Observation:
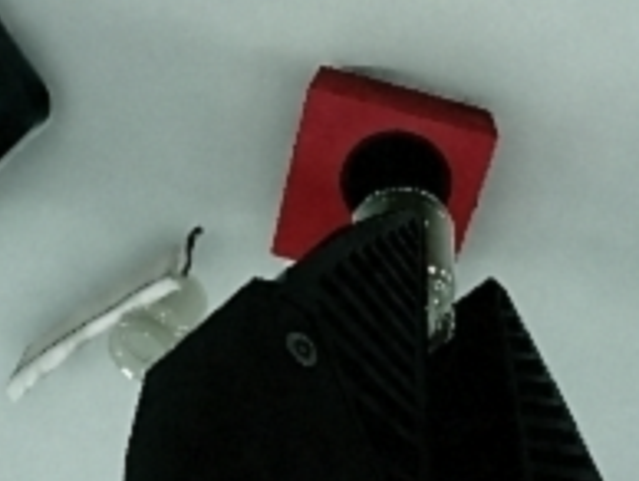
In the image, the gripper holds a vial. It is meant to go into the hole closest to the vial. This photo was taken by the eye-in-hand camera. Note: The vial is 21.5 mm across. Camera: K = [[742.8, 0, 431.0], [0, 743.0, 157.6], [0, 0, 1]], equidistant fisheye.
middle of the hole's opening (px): [395, 183]
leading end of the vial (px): [402, 228]
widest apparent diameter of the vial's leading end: 102 px
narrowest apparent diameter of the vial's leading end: 79 px
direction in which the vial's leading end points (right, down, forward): [-0.01, -0.55, 0.84]
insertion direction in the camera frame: [-0.01, -0.34, 0.94]
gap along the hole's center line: 17.0 mm
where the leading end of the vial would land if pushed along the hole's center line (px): [404, 197]
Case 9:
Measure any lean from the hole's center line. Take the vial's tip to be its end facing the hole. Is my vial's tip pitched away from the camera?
No.
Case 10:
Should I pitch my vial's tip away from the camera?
Yes.
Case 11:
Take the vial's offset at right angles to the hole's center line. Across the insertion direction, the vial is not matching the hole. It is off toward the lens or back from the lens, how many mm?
Back from the lens, 3.3 mm.
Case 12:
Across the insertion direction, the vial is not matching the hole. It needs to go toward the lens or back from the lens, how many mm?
Toward the lens, 3.3 mm.
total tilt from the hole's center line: 14°
